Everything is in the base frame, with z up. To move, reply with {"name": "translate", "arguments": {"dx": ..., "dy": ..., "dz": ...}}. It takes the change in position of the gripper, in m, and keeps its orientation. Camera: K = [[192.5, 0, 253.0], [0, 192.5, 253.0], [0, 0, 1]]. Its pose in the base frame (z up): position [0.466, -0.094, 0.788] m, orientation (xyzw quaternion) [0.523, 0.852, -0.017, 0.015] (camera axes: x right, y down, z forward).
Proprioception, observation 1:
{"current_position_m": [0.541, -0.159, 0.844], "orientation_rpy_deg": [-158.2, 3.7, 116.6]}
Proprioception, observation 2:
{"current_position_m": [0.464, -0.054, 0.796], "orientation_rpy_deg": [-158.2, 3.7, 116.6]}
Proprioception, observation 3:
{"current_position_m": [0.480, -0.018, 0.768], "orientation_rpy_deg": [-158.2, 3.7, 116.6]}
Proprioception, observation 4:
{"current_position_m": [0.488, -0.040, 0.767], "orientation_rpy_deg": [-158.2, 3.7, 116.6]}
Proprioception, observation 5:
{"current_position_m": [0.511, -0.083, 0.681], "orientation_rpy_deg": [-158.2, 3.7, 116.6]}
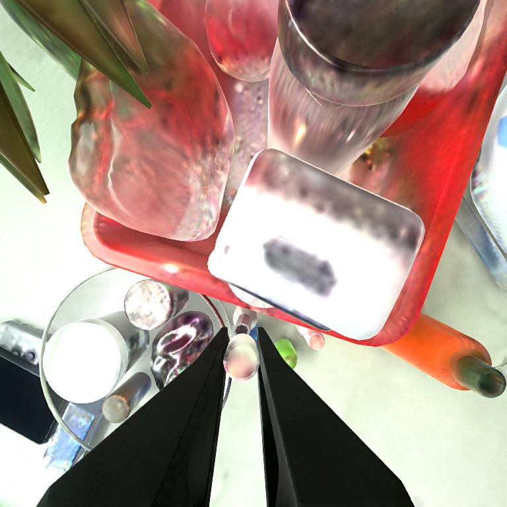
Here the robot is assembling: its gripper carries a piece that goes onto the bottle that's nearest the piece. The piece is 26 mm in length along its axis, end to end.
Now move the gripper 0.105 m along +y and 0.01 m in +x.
{"name": "translate", "arguments": {"dx": 0.010, "dy": 0.105, "dz": 0.000}}
